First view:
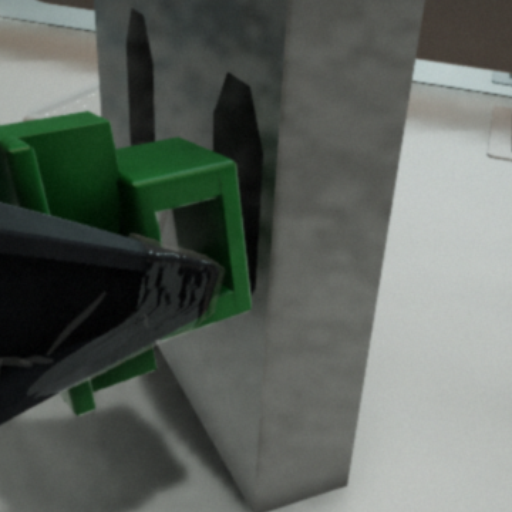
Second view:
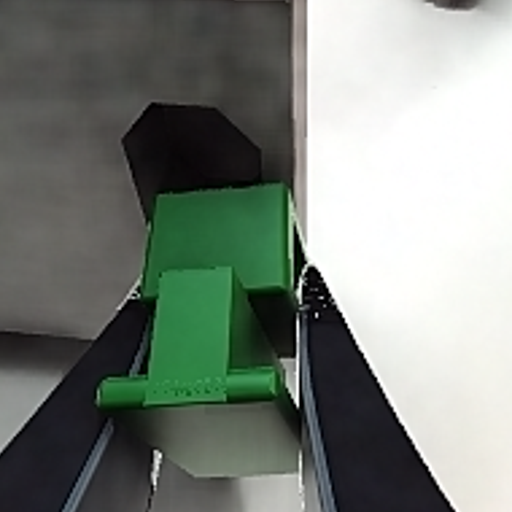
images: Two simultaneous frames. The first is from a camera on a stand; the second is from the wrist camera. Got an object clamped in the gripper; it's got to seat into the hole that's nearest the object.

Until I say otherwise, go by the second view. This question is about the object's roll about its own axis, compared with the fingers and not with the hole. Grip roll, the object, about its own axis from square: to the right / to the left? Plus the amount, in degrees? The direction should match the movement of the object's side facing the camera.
Left, 8 degrees
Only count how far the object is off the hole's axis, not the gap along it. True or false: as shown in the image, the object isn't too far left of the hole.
True
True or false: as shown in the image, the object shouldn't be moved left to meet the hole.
False
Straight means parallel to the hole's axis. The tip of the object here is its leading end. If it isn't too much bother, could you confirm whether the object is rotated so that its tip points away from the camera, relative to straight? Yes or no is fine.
No
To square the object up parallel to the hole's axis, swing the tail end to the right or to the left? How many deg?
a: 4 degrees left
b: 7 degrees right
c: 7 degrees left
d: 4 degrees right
c
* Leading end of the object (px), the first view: [218, 222]
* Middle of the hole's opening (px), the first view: [234, 199]
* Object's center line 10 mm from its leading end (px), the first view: [166, 236]
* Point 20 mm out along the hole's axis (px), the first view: [130, 210]
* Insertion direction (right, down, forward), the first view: [0.87, -0.17, 0.45]
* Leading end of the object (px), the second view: [237, 226]
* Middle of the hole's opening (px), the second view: [199, 192]
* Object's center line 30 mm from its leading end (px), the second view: [228, 415]
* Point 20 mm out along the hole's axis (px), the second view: [173, 294]
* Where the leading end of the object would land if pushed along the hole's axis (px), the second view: [243, 196]
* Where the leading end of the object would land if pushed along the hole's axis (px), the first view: [250, 218]
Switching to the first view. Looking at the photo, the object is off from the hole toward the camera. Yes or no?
Yes
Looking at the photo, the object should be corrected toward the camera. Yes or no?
No
